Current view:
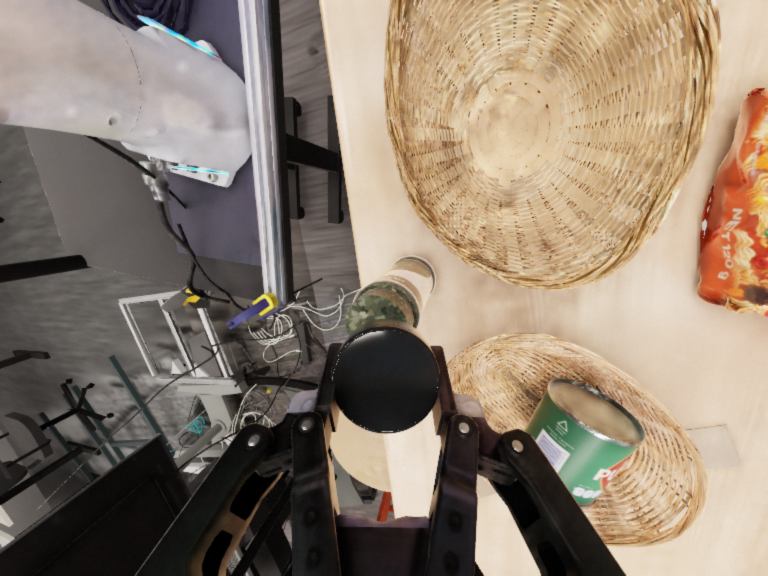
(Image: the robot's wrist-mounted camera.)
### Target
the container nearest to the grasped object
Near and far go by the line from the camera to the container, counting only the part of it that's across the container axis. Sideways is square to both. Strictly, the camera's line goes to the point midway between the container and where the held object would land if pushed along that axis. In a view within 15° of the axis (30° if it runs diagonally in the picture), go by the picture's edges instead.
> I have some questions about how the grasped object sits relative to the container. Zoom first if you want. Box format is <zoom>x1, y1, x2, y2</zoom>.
<zoom>310, 260, 500, 450</zoom>
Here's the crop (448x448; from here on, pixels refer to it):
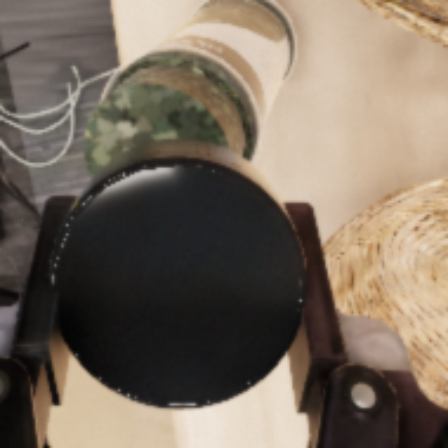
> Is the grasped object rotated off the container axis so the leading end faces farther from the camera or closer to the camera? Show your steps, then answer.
Leading end at (179, 249)
10 mm back along its center line: (178, 267)
If it were straight, that would be at (165, 276)
The difference has a component of 12.8 px closer to the camera
At about 3.93 px/mm, that's 12.8 / 3.93 = 3.3 mm
Its rear end leans asin(3.3 / 10) = 19° that way, so its leading end points farther from the camera
Final answer: farther
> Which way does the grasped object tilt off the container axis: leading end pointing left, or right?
left
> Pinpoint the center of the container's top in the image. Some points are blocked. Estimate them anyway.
(155, 158)
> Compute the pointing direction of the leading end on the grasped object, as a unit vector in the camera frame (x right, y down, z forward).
[0.03, -0.07, 1.00]
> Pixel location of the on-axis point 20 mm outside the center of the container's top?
(127, 194)
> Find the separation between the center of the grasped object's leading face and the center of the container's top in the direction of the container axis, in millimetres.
26.7 mm
